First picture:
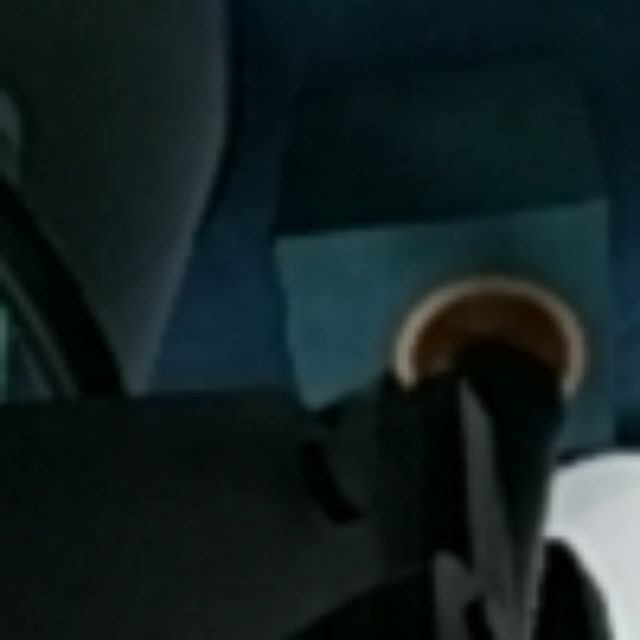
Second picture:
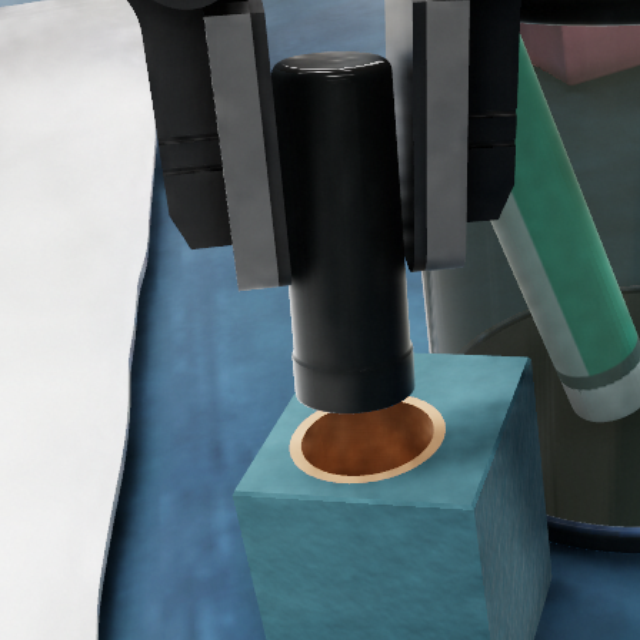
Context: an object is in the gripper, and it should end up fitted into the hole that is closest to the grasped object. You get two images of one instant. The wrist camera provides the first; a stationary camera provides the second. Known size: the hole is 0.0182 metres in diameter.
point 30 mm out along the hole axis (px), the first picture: (505, 529)
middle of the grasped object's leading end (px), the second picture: (355, 390)
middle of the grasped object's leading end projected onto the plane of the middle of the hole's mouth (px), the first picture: (491, 363)
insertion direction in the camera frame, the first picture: [0.02, -0.60, 0.80]
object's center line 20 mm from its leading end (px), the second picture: (345, 248)
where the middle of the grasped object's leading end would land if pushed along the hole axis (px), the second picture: (363, 436)
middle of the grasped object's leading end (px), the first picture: (495, 401)
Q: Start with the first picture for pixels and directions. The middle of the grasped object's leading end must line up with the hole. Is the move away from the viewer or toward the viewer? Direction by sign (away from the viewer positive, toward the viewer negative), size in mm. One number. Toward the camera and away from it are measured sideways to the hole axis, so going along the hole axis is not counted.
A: -1
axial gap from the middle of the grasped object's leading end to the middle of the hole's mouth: 8 mm
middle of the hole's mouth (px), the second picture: (367, 436)
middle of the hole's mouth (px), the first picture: (490, 360)
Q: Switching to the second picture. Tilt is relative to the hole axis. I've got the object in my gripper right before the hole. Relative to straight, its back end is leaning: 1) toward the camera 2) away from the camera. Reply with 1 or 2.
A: 2
